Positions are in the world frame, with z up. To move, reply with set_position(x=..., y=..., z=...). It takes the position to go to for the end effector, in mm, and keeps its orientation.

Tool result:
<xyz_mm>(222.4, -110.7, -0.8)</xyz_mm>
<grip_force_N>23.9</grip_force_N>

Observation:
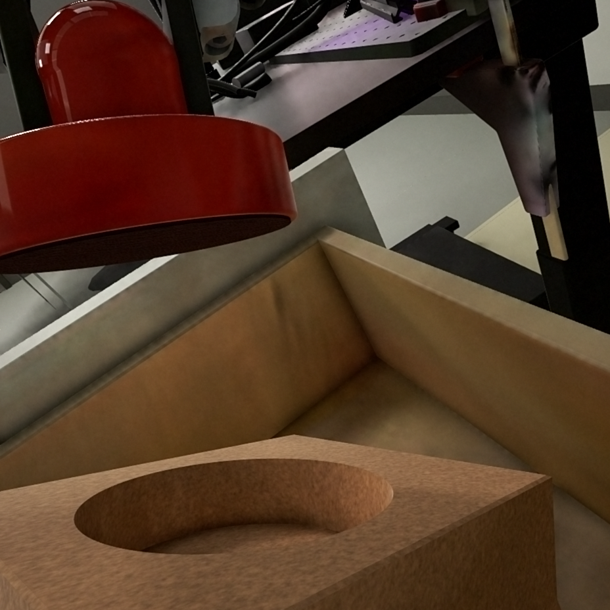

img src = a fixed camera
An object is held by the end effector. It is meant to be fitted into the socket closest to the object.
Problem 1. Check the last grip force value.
23.9 N
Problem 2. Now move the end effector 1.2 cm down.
set_position(x=222.4, y=-110.7, z=-12.8)
